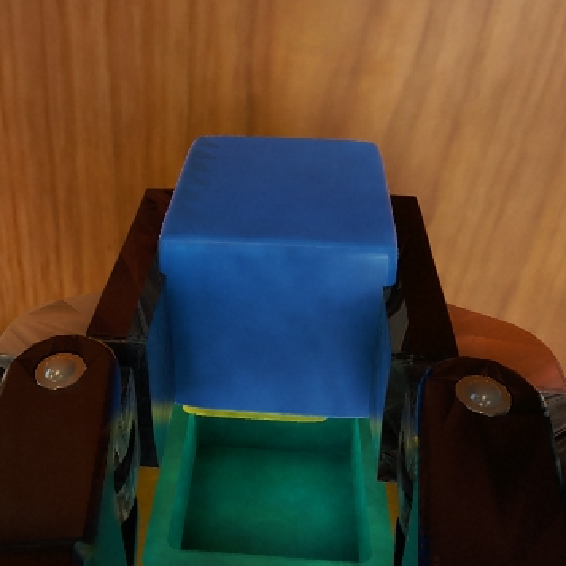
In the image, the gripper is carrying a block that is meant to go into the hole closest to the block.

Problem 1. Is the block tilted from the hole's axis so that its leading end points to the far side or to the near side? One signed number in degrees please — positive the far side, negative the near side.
1
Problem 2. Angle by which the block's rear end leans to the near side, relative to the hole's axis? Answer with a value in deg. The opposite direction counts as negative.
1
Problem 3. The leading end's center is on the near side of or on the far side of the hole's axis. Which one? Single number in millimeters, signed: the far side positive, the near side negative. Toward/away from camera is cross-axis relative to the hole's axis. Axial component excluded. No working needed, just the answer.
-3.1
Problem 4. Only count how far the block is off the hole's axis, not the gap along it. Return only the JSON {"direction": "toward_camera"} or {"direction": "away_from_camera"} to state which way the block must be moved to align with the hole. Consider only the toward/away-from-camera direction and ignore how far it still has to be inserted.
{"direction": "away_from_camera"}
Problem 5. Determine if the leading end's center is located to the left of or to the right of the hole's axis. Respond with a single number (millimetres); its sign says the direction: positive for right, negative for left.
0.3
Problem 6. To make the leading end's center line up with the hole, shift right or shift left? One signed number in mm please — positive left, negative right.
0.3
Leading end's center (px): x=275, y=343
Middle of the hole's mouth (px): x=271, y=466
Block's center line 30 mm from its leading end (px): x=279, y=183
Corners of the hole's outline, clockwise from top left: x=193, y=391, x=356, y=400, x=372, y=563, x=165, y=548
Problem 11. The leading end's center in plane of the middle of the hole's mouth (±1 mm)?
No
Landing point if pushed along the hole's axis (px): x=272, y=480
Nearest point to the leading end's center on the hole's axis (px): x=274, y=330
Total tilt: 1°
